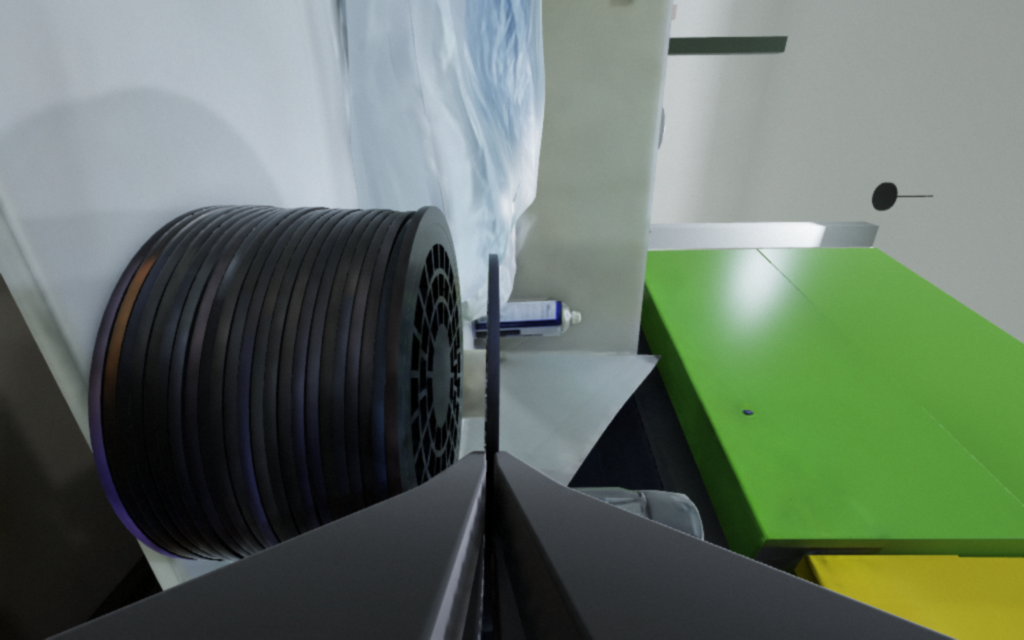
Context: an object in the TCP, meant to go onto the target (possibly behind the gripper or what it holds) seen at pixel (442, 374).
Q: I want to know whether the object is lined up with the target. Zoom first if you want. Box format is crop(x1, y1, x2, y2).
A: crop(70, 10, 700, 640)
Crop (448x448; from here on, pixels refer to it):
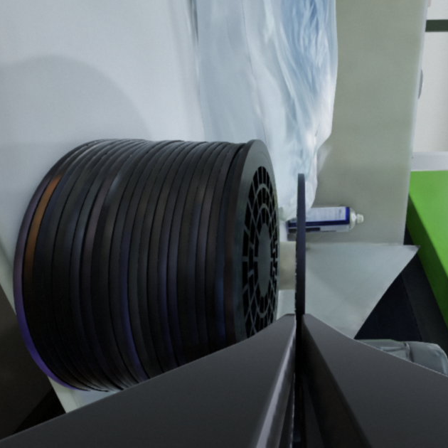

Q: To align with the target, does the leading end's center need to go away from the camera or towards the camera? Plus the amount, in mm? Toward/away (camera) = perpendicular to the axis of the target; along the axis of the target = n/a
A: Can't tell exactly from this view: probably between 6 mm towards and 5 mm away. I'd look again from closer, or from another side.

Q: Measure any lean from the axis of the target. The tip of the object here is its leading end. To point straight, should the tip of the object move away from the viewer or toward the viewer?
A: away

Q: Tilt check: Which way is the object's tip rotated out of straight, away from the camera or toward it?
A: The tip is rotated 4.7° toward the camera.
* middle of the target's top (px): [265, 259]
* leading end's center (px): [295, 294]
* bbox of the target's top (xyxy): [232, 138, 279, 391]
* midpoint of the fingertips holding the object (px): [297, 335]
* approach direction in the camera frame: [-1.00, 0.01, 0.02]
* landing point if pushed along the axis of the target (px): [263, 294]
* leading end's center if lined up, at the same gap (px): [295, 259]
